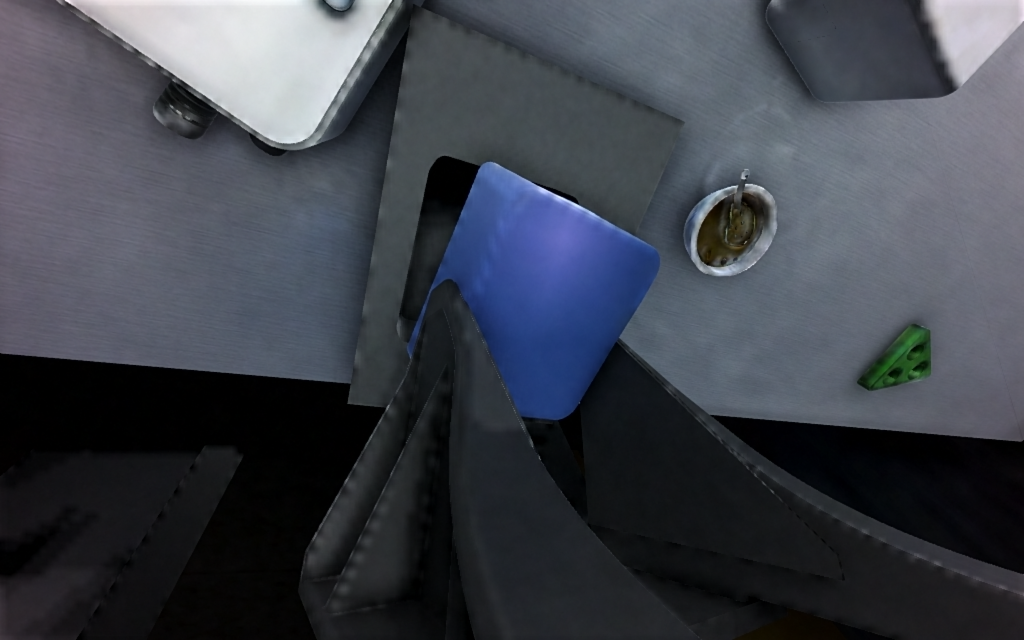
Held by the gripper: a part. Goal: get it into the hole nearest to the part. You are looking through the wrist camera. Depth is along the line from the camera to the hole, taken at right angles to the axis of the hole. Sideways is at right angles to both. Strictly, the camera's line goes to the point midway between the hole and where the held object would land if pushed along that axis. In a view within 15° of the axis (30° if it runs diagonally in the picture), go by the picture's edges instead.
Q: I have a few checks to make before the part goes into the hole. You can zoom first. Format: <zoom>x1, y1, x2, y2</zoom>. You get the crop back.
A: <zoom>330, 110, 690, 470</zoom>
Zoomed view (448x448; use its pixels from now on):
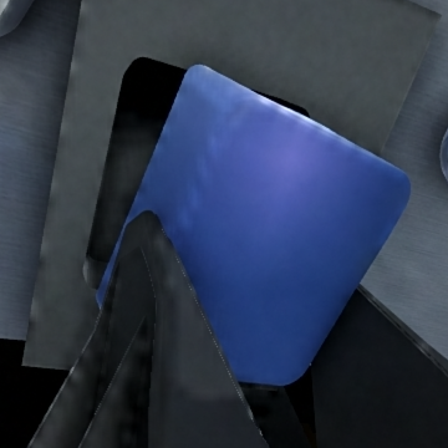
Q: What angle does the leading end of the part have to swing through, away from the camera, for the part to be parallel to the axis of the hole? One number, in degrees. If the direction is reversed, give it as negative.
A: 7.2
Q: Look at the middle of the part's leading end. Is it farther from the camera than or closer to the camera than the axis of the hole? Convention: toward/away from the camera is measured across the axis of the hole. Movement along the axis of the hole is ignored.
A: farther
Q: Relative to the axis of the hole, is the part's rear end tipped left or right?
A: right
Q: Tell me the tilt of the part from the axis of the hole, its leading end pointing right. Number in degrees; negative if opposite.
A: -8.7
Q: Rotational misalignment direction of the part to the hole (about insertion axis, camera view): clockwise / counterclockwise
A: clockwise
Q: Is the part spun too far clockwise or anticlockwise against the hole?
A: clockwise
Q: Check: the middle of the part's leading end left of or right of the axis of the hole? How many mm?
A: 5 mm right
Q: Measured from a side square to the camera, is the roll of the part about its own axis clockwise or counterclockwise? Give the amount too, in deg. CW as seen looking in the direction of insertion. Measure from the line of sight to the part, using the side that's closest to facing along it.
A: 24.6 degrees counterclockwise
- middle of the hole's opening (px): (195, 201)
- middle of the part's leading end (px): (220, 217)
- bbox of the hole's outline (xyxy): [79, 50, 319, 312]
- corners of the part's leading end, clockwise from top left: (190, 56), (344, 136), (242, 328), (91, 301)
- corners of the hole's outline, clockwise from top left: (128, 50), (319, 111), (244, 312), (79, 286)
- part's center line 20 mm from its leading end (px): (248, 246)
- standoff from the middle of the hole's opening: 11 mm
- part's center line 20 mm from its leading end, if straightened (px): (235, 244)
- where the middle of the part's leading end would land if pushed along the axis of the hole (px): (214, 204)
